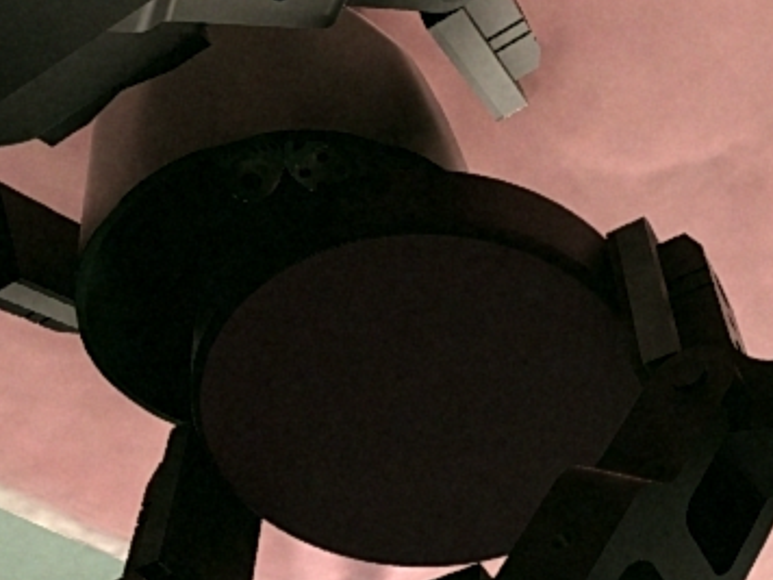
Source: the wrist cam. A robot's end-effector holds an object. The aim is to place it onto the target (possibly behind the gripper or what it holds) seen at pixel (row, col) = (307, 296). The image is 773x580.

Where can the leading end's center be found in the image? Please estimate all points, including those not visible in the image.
(424, 370)
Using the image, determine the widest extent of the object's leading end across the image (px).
462 px
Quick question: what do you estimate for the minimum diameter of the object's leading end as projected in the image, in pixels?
355 px
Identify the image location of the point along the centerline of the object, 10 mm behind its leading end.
(424, 407)
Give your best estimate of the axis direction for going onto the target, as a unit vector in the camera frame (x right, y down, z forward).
[-0.19, -0.73, 0.66]
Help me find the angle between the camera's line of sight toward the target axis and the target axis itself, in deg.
44 degrees
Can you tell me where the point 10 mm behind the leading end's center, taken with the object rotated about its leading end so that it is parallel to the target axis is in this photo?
(434, 411)
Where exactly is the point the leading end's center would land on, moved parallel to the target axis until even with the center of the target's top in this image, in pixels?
(413, 328)
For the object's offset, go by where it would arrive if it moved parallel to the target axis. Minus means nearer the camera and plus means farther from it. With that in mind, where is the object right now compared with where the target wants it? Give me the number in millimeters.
+11.2 mm
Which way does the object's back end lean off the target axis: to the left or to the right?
left
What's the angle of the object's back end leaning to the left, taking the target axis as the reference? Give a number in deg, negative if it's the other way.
10
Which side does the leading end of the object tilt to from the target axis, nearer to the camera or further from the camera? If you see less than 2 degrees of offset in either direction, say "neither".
further
